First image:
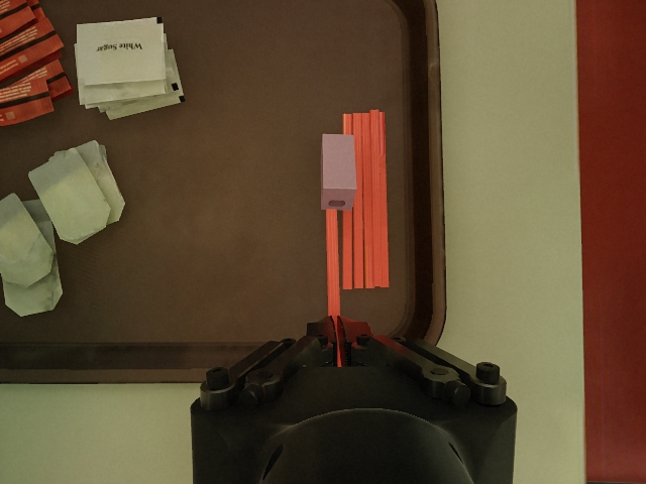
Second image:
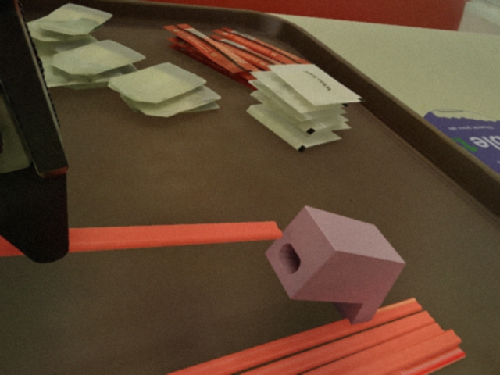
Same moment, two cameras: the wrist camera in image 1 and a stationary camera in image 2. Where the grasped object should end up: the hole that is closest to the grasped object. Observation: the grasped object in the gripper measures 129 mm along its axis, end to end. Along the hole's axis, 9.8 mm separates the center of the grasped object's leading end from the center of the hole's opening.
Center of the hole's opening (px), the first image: [336, 203]
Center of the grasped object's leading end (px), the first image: [331, 209]
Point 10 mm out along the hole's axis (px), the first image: [337, 216]
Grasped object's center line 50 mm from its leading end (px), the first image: [333, 292]
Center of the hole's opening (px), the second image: [289, 258]
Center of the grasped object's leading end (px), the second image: [276, 230]
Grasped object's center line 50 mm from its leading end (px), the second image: [120, 237]
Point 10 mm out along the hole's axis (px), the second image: [268, 255]
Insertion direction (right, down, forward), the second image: [0.73, 0.21, 0.66]
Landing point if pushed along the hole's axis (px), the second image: [297, 234]
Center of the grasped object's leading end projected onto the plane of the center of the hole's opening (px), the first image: [331, 196]

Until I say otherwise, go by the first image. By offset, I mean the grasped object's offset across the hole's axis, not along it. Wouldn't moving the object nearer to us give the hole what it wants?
No

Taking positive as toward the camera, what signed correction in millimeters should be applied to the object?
-8 mm

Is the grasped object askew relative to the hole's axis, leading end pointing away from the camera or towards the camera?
Towards

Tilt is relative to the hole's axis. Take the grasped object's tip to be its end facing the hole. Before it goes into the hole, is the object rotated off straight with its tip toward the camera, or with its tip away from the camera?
It's rotated with its tip toward the camera.

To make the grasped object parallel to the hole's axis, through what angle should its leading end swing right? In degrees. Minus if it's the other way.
0

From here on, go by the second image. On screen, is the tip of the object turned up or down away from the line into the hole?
up

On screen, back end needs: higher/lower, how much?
Higher, 11°
